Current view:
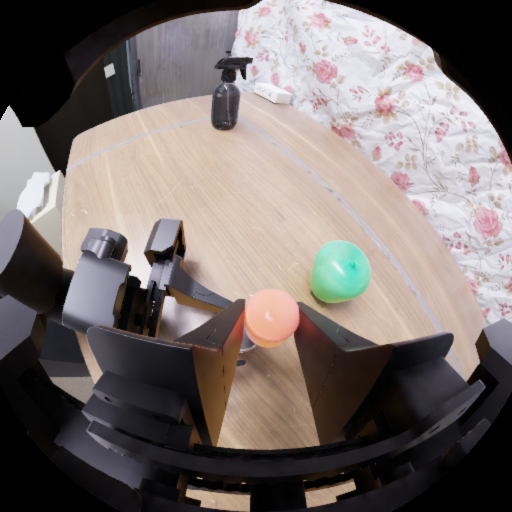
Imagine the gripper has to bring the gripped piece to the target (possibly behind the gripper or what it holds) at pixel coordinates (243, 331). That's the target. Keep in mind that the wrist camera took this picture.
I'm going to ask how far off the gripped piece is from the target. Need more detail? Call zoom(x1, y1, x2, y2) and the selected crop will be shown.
zoom(200, 260, 340, 400)
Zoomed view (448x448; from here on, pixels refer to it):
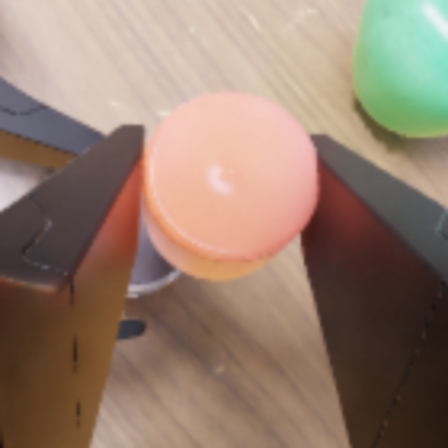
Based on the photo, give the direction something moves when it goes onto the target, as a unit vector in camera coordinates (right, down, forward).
[-0.16, 0.47, 0.87]
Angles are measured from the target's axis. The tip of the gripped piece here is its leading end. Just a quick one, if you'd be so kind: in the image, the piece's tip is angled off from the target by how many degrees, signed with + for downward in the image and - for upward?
+3°
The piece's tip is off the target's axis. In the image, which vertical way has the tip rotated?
Down
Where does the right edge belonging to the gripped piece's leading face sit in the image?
x=291, y=205
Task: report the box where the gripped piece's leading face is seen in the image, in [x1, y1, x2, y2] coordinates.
[143, 137, 291, 280]
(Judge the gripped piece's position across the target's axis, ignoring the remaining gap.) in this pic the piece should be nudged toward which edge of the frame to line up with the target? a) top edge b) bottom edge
b
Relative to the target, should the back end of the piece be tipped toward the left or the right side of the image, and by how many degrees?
Toward the right side, 8 degrees
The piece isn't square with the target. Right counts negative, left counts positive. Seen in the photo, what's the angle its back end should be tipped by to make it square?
-8°
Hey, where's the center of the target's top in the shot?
x=138, y=227
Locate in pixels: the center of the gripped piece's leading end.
x=218, y=207
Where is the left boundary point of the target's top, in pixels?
x=74, y=224
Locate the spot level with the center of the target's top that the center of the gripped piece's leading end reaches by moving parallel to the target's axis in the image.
x=206, y=215
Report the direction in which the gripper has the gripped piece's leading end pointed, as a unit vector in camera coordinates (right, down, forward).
[-0.03, 0.53, 0.85]
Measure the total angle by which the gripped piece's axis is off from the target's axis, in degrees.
8°
